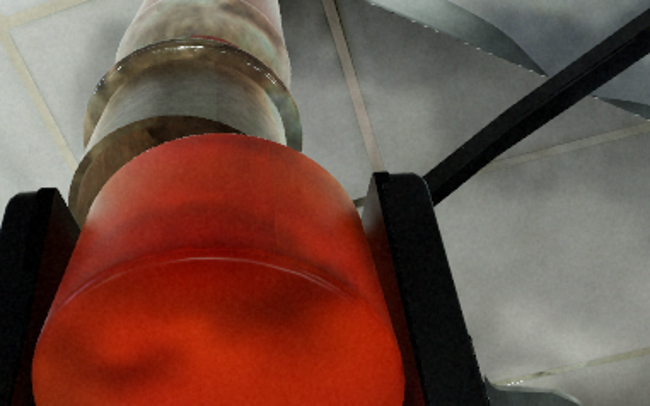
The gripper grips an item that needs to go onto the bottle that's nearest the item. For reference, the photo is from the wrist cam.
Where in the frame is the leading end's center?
x=224, y=255
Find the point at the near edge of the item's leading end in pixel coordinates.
x=238, y=132
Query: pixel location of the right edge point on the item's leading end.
x=363, y=268
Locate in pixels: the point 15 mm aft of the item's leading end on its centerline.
x=220, y=334
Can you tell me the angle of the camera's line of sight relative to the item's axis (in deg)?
40
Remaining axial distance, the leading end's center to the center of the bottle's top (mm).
9.1 mm
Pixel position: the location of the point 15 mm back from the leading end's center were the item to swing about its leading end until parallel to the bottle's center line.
x=220, y=335
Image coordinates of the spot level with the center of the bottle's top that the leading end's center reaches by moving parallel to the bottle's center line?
x=225, y=217
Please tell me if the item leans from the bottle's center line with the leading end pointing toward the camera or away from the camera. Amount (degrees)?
0°
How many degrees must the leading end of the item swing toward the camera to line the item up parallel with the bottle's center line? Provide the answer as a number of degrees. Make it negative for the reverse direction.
0
